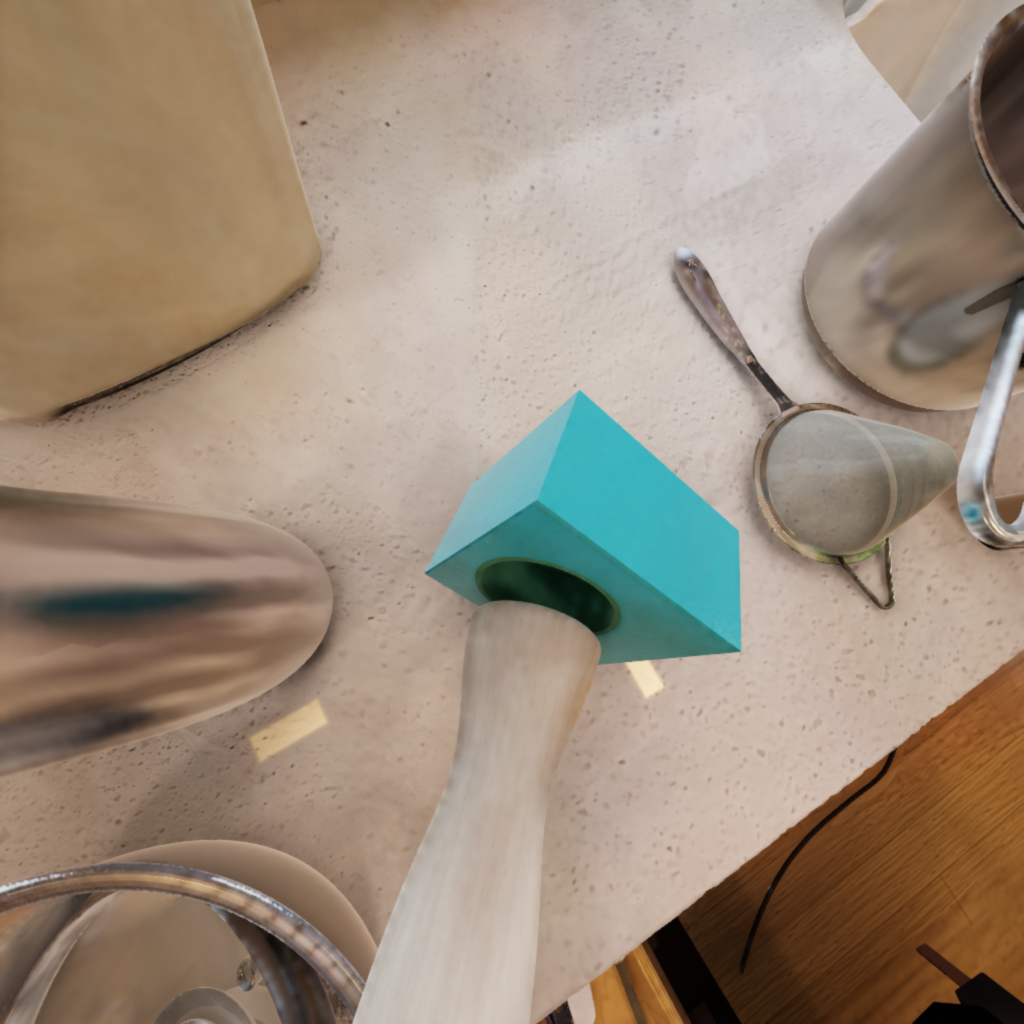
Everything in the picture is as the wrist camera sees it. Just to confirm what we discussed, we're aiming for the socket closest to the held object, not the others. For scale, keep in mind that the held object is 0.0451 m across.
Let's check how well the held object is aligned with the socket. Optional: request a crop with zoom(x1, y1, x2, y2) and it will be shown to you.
zoom(260, 434, 850, 1024)
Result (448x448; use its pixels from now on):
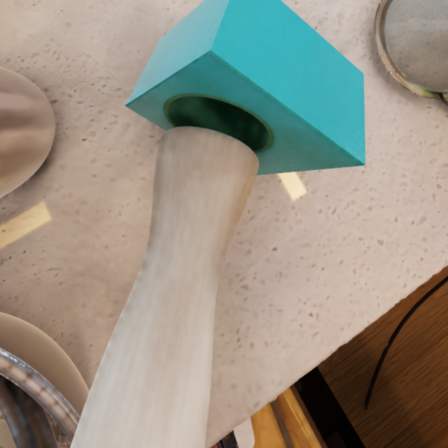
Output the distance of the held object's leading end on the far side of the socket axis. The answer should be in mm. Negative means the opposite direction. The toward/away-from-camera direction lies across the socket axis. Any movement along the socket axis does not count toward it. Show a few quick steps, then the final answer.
Leading end at [209, 147], socket at [216, 126]
Gap along the axis ≈ 6.9 mm
Pushed straight in, it lands at [213, 133]
Its miss has a component of 7.6 px farther from the camera
Scale that way ≈ 0.92 px/mm
Offset = 7.6 / 0.92 = 8.3 mm
Final answer: 8.3
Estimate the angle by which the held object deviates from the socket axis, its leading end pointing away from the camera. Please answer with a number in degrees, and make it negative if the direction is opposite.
0
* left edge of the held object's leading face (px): [164, 134]
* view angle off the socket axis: 65 degrees
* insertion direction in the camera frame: [0.32, -0.75, 0.58]
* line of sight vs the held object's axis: 68 degrees
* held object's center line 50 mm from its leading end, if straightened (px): [170, 274]
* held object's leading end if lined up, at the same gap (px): [211, 140]
